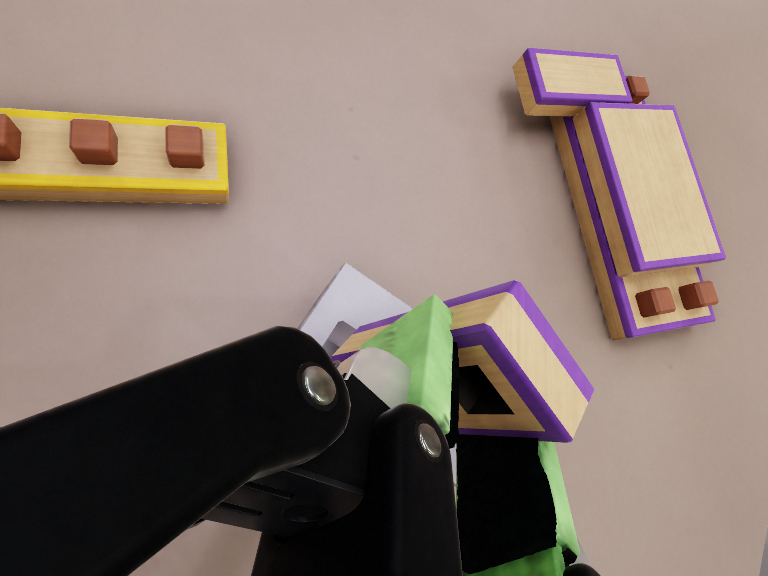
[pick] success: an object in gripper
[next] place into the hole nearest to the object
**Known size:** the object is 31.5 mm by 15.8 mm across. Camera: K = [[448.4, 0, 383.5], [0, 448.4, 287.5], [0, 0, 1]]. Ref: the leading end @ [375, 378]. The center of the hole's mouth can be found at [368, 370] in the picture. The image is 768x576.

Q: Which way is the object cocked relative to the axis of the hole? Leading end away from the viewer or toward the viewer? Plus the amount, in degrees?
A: 16 degrees toward

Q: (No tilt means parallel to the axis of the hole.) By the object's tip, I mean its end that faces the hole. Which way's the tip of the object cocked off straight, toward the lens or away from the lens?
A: Toward

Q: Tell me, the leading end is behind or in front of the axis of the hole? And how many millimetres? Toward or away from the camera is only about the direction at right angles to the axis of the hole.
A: 0.4 mm in front

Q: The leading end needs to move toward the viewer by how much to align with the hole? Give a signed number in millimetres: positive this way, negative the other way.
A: -0.4

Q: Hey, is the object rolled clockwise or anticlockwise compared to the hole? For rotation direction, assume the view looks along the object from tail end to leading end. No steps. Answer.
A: Clockwise

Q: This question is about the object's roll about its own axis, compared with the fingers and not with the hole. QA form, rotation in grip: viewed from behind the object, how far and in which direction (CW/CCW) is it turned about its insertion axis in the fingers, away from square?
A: 8° CW

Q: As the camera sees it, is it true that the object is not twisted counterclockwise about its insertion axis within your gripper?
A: Yes
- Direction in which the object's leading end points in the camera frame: [-0.56, 0.22, 0.80]
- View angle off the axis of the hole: 16 degrees
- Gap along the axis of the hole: 7.5 mm
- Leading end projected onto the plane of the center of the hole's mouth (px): [368, 380]
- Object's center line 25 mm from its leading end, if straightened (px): [402, 374]
